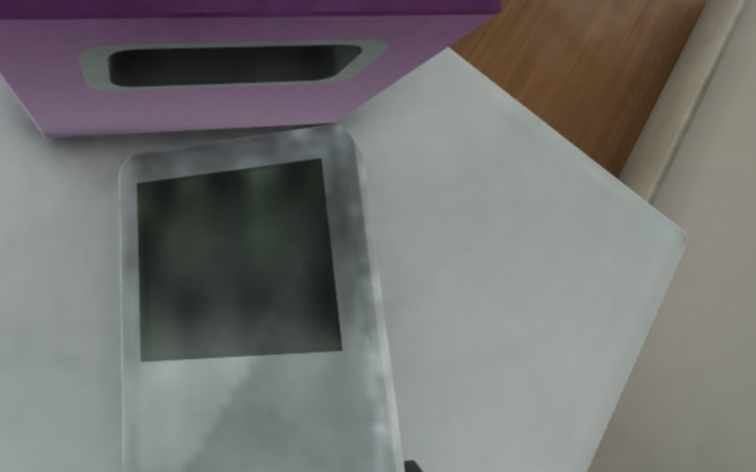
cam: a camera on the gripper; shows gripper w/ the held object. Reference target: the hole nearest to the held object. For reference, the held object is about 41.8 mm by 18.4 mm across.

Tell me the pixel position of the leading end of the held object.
(240, 145)
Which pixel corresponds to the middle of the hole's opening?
(234, 67)
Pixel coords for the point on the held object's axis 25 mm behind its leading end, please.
(251, 291)
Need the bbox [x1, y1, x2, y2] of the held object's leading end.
[117, 118, 358, 167]
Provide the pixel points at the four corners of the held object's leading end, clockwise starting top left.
(117, 152), (343, 118), (358, 139), (159, 167)
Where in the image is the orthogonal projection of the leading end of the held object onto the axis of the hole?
(241, 151)
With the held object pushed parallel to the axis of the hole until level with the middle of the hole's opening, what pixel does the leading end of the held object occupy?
(233, 57)
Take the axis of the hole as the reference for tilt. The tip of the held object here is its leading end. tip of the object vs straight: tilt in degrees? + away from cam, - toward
+4°
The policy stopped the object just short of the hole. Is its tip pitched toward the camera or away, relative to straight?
Its tip is pitched away from the camera.
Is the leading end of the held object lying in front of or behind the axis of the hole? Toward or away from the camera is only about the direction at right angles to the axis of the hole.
In front
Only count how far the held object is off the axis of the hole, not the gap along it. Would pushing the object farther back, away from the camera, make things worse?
No
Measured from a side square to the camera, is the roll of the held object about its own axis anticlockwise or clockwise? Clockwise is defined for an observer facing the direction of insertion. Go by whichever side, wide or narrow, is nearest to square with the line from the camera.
Anticlockwise
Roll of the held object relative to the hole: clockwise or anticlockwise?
Anticlockwise
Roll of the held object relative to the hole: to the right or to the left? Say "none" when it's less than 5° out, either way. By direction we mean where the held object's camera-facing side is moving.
Left
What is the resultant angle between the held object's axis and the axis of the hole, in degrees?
4
